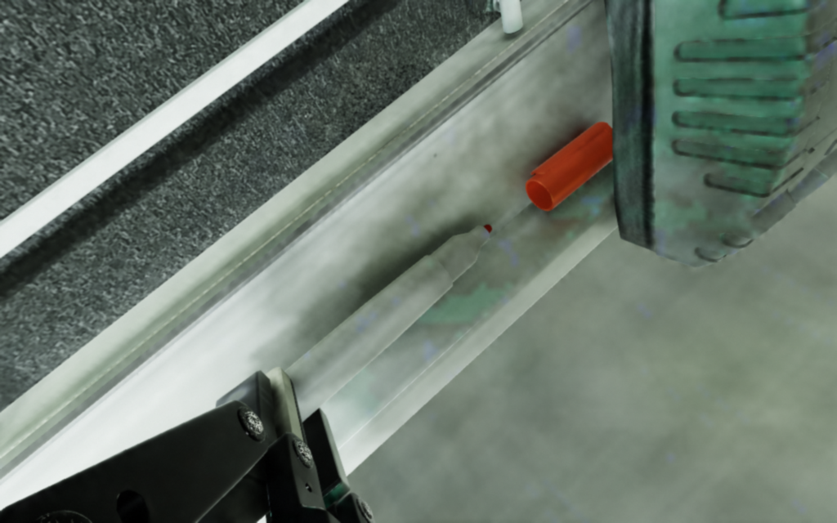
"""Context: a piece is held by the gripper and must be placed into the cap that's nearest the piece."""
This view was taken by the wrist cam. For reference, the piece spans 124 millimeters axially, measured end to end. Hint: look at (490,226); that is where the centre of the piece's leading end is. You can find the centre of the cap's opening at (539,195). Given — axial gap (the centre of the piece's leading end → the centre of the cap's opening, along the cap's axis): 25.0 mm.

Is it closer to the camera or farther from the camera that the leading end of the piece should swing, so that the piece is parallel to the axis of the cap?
Closer
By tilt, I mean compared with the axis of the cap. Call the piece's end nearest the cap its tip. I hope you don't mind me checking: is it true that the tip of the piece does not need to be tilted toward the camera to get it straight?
No
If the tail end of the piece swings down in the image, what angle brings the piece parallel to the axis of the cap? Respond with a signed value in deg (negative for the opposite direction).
-2.7
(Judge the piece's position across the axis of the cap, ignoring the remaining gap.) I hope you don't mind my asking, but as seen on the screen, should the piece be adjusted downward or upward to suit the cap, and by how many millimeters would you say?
Downward, 2.4 mm
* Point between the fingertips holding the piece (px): (274,407)
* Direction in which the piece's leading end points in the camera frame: [0.73, -0.61, 0.31]
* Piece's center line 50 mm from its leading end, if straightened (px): (394,300)
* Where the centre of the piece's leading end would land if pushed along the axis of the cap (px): (533,192)
